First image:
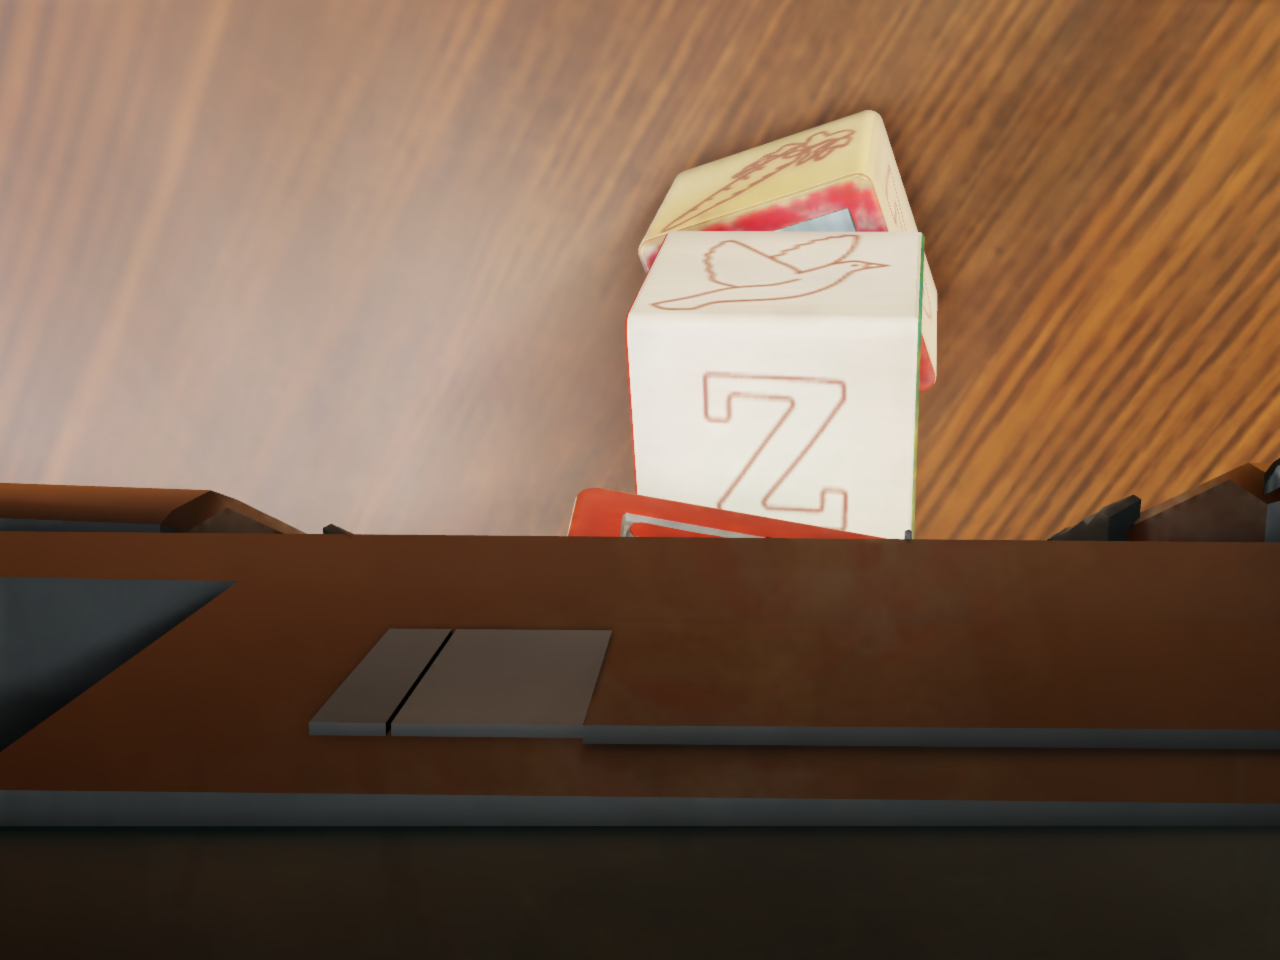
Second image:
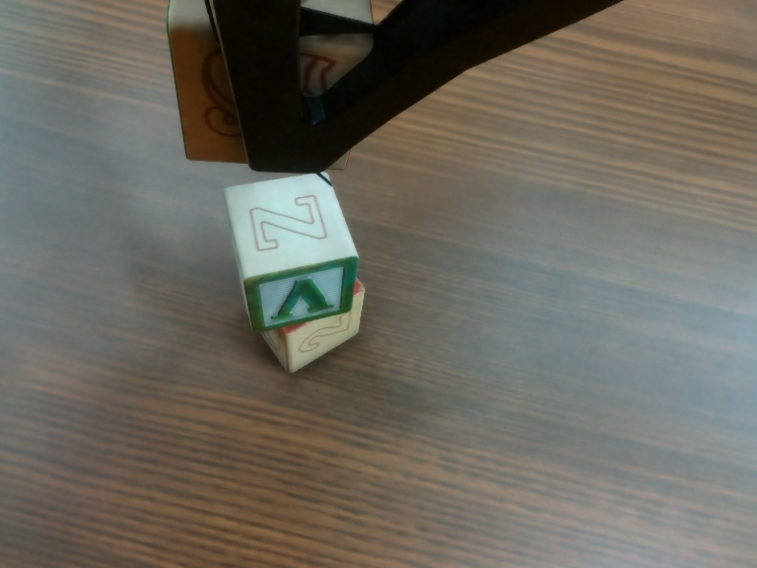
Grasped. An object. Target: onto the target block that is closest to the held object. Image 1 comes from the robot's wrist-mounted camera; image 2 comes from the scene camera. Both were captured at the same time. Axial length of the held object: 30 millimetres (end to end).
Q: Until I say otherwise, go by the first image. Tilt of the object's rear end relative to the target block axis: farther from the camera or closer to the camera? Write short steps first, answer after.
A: If it were straight, the object would be seen about 36° from end-on
It's seen about 31° from end-on
Its rear end leans 36 - 31 = 5° closer to the camera, so its leading end points farther from the camera
Answer: Closer
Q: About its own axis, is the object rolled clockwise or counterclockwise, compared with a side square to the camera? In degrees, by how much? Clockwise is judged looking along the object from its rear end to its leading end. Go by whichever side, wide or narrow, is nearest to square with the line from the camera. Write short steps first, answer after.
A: Across its leading end, its midline runs from [554, 636] to [895, 696]
Square to the camera, that would run from [552, 663] to [900, 669]
So it's rolled about 10° clockwise
Answer: 10 deg clockwise
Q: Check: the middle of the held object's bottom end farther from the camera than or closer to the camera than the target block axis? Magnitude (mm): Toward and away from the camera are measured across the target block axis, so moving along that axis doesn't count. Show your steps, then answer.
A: The first image: leading end at [725, 666], target block at [771, 450]
The second image: leading end at [268, 110], target block at [288, 220]
Let g be the gap along the axis, d the offset away from the first image's camera, and s the offset to the right in the first image
s ≈ 0.2 mm
In the first image it looks 19.2 mm out along the axis: 0.46 g + 0.89 d = 19.2
In the second image it looks 22.5 mm out along the axis: 0.63 g + 0.01 d - 0.77 s = 22.5
Solving: g = 35.9 mm, d = 3.0 mm
Answer: 3.0 mm farther
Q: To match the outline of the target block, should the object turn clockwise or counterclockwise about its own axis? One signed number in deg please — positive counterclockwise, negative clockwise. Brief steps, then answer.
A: Across its leading end, its midline runs from [554, 636] to [895, 696]
Matched to the target block, that would run from [552, 668] to [900, 664]
So it's rolled about 12° clockwise
Answer: 12
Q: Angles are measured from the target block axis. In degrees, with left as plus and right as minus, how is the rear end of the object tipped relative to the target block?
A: -6°
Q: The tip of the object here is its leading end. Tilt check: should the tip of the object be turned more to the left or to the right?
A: right
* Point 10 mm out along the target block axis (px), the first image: [761, 495]
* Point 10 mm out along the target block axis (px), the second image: [287, 194]
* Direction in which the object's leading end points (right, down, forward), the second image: [-0.21, 0.44, 0.87]
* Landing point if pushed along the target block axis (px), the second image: [276, 221]
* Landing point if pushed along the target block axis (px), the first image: [767, 475]
